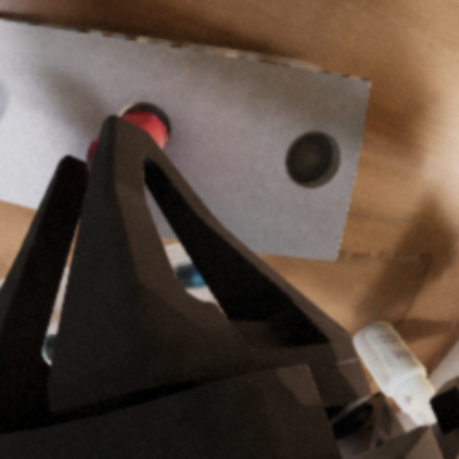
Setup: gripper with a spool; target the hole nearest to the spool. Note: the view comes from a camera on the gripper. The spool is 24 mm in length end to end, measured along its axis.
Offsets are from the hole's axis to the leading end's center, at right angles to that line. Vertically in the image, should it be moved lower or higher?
Higher
